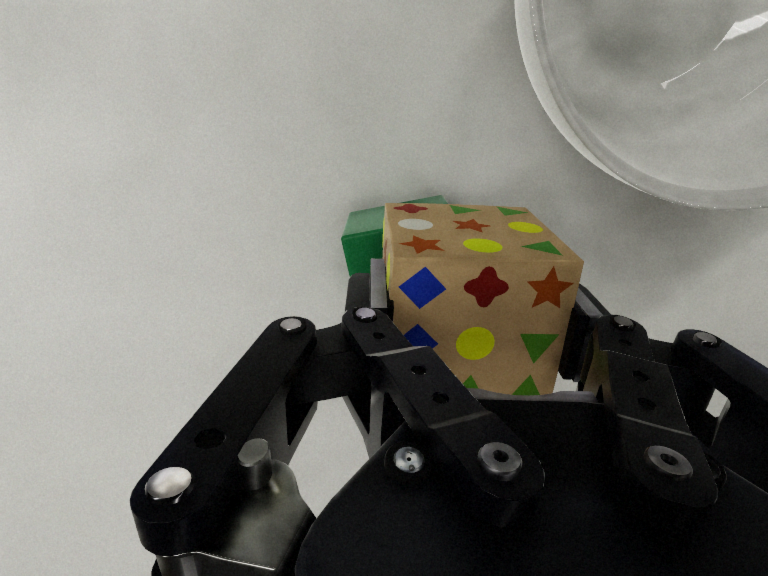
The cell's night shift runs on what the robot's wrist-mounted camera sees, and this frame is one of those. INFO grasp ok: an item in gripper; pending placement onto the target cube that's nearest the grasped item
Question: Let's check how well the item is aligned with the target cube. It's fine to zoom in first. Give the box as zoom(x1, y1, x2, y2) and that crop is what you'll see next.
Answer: zoom(230, 30, 600, 400)
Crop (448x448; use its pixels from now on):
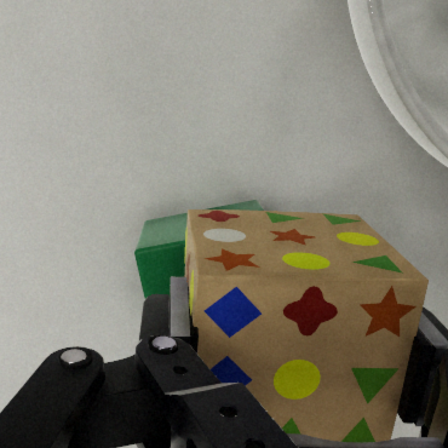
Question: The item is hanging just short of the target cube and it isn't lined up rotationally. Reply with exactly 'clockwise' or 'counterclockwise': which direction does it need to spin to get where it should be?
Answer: counterclockwise
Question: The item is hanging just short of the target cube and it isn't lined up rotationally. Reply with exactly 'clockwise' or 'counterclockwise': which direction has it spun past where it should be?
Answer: clockwise
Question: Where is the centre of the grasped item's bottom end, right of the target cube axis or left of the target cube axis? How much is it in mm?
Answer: right, 17.4 mm
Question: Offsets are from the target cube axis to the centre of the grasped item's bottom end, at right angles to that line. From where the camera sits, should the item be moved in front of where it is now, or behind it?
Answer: behind
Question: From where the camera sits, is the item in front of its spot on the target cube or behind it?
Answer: in front
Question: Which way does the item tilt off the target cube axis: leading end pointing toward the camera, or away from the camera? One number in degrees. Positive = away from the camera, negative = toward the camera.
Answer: -5
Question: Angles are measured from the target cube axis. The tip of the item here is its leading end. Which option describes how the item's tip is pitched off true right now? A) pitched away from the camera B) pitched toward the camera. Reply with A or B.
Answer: B
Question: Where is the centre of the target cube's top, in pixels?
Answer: [216, 304]
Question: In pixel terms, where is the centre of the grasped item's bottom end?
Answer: [265, 288]
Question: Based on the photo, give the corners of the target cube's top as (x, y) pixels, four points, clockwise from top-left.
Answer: [132, 250], [275, 223], [293, 354], [162, 376]
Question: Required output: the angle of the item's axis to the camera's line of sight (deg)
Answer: 25 deg
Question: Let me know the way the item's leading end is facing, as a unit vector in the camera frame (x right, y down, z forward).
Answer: [-0.02, -0.44, 0.90]
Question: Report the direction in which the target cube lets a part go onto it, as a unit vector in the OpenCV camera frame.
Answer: [0.00, -0.36, 0.93]
